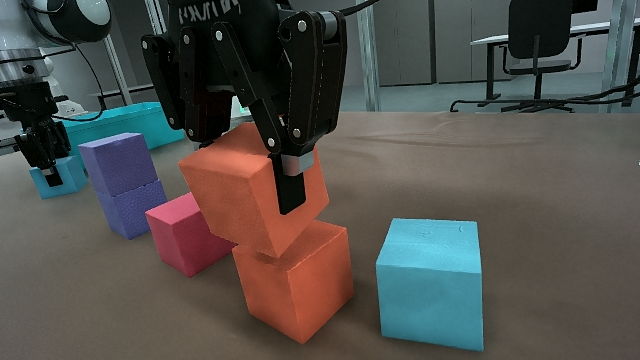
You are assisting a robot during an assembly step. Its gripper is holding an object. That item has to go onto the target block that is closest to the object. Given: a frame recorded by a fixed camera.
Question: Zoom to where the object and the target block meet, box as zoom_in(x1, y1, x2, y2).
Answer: zoom_in(120, 100, 370, 350)
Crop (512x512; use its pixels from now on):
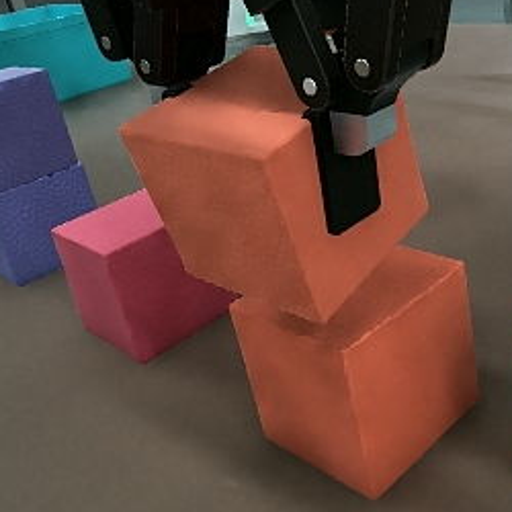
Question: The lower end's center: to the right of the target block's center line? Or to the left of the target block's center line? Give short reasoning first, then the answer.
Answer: Lower end at [309, 243], target block at [347, 282]
Gap along the axis ≈ 22.3 mm
Pushed straight on, it lands at [321, 300]
Its miss has a component of 28.6 px to the left
Scale that way ≈ 2.84 px/mm
Offset = 28.6 / 2.84 = 10.1 mm
Final answer: Left
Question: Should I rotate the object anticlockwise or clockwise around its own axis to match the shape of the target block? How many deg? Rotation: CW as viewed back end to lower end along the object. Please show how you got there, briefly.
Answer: Across its lower end, its midline runs from [249, 300] to [360, 195]
Matched to the target block, that would run from [242, 297] to [367, 196]
So it's rolled about 6° anticlockwise
Final answer: 6 degrees clockwise
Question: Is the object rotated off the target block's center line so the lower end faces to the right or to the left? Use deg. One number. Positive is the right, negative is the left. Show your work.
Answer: Lower end at [309, 243]
50 mm back along its center line: [266, 114]
If it were straight, that would be at [278, 102]
The difference has a component of 13.7 px to the left
At about 3.28 px/mm, that's 13.7 / 3.28 = 4.2 mm
Its back end leans asin(4.2 / 50) = 5° that way, so its lower end points to the right
Final answer: 5
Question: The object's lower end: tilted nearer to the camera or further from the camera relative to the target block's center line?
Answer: Further
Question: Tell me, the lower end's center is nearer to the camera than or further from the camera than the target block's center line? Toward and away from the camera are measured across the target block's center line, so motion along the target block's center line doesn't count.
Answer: Nearer
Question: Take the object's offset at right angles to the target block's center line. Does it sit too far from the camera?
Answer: No.
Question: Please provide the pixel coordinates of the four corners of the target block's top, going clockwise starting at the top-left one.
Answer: [227, 303], [351, 229], [465, 261], [341, 354]
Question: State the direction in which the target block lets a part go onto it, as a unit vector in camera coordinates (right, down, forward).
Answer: [0.15, 0.93, 0.35]
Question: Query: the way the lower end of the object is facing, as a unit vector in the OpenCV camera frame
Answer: [0.19, 0.84, 0.51]
